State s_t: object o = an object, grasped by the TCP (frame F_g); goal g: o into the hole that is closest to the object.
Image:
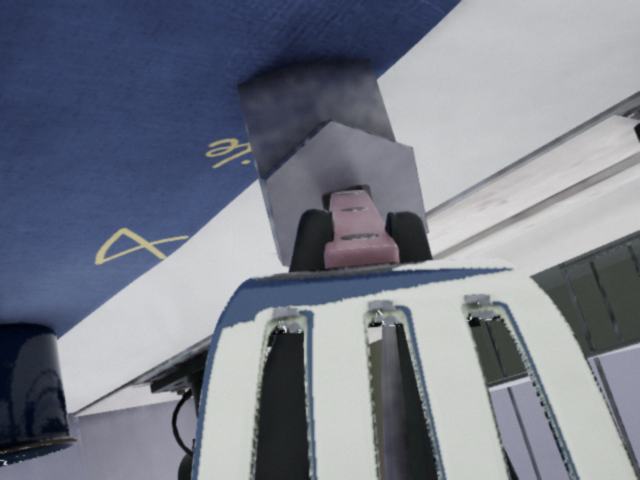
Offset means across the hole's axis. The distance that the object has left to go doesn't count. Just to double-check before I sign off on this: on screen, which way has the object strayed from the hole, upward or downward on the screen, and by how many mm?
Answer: Upward, 1.6 mm
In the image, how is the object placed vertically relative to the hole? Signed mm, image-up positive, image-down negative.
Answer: +1.6 mm
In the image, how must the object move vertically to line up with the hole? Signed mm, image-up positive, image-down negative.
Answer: -1.6 mm
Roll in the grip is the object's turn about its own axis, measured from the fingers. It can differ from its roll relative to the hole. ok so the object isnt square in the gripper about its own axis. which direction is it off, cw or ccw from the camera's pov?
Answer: ccw
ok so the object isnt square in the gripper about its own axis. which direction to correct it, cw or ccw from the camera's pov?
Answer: cw
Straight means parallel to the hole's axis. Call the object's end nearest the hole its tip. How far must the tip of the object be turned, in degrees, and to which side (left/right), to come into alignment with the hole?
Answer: 10 degrees, left
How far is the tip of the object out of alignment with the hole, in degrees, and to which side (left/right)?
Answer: 10 degrees, right
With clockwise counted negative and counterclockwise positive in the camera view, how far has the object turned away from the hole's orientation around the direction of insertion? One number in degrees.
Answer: -7°
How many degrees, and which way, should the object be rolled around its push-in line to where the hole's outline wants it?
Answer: 7° counterclockwise.
